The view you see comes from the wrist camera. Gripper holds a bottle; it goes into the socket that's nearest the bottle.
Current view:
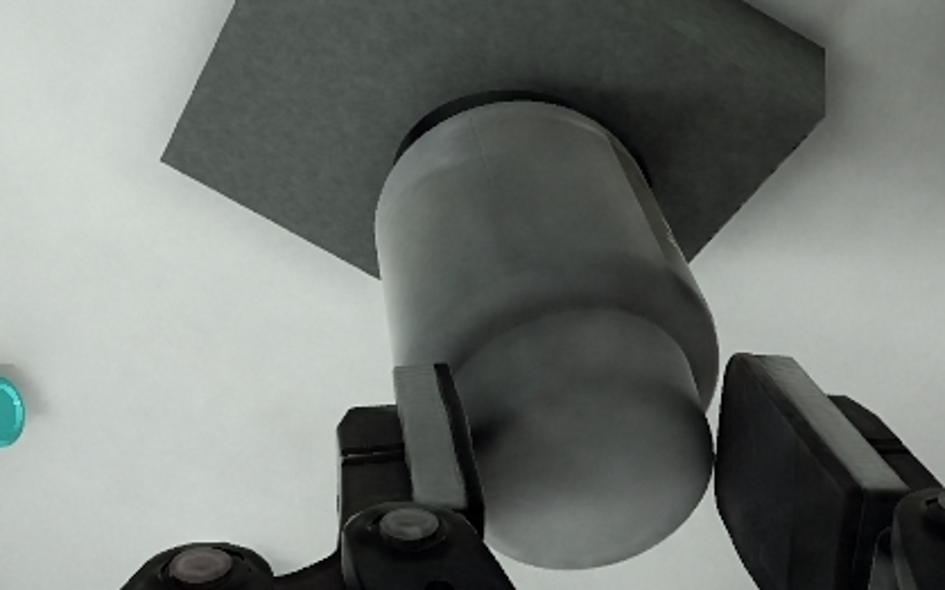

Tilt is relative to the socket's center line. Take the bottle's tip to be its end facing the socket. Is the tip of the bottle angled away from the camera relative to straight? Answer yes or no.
yes
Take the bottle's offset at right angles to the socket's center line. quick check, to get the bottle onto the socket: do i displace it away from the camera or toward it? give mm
away from the camera, 3 mm
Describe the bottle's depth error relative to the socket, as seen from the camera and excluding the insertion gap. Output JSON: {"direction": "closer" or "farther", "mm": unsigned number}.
{"direction": "closer", "mm": 3}
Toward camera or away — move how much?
3 mm away from the camera.
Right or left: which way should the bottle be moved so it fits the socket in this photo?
right
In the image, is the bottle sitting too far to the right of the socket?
No
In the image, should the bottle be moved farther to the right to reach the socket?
Yes
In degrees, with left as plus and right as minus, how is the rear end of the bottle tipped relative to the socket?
-14°
